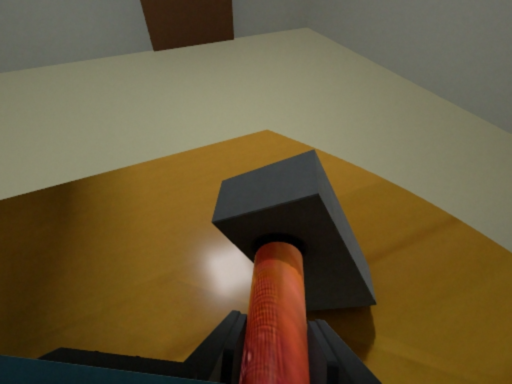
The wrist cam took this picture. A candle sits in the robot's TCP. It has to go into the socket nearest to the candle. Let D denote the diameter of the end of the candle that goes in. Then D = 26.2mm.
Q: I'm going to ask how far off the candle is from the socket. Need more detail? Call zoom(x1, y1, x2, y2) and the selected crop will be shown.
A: zoom(170, 144, 410, 384)
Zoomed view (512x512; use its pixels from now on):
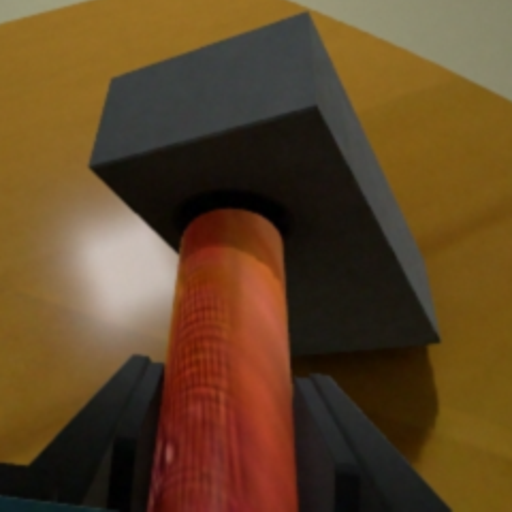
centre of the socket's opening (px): [232, 223]
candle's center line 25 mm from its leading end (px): [229, 330]
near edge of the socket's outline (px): [234, 191]
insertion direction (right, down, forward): [0.09, -0.73, 0.68]
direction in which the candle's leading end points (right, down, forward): [0.09, -0.56, 0.82]
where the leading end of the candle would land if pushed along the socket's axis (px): [232, 232]
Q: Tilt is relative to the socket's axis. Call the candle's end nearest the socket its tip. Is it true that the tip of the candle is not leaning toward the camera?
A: Yes
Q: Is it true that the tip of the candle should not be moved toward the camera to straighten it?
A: No
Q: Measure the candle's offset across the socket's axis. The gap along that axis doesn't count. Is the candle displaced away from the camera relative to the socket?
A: Yes
